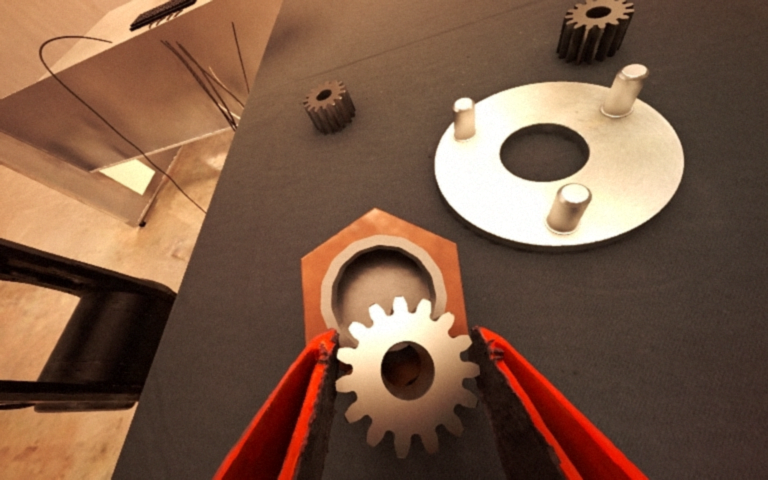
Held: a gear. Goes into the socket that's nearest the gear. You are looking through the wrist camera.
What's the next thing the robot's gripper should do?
Tilt the gear's rear end 13 degrees toward the bottom of the picture, pivoting on its leading end. Shift the gear 6.5 mm to the left and 24.1 mm toward the top of the picture. Then slide it straight in.
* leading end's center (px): (401, 364)
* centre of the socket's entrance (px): (383, 297)
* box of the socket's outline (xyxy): [331, 245, 436, 351]
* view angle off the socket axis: 4 degrees
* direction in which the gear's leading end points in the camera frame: [-0.02, 0.35, 0.94]
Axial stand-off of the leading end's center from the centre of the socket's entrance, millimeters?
Can't tell exactly from nearly end-on: about 4 to 17 mm. A side view would settle it.
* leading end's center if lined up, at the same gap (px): (383, 298)
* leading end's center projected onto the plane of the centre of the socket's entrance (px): (399, 358)
